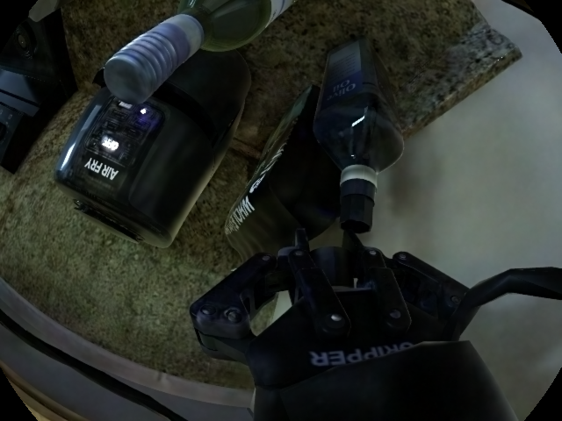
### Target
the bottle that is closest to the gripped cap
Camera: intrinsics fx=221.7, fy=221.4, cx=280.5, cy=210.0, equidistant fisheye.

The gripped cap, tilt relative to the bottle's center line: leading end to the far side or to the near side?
far side
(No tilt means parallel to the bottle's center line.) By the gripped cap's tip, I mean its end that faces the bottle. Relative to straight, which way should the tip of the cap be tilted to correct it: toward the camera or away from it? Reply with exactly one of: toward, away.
toward
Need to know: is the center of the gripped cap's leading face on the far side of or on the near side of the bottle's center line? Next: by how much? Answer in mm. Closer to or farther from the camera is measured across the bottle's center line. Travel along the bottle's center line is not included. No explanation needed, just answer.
6 mm to the near side
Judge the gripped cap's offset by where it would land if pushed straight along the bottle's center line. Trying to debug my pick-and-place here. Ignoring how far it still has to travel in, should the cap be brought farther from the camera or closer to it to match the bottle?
Farther
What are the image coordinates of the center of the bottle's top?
(355, 227)
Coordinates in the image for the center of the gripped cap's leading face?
(328, 256)
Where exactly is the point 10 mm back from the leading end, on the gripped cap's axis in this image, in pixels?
(329, 269)
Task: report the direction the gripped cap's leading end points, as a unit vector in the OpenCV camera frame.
[0.04, -0.81, 0.59]
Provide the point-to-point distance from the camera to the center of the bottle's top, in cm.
17.2 cm
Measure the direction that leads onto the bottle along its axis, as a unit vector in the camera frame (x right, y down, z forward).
[0.23, -0.87, 0.43]
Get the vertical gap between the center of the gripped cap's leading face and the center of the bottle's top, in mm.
27
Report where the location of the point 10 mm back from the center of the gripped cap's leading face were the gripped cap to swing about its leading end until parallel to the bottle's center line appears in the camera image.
(326, 270)
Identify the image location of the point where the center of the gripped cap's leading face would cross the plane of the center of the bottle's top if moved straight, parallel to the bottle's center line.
(333, 221)
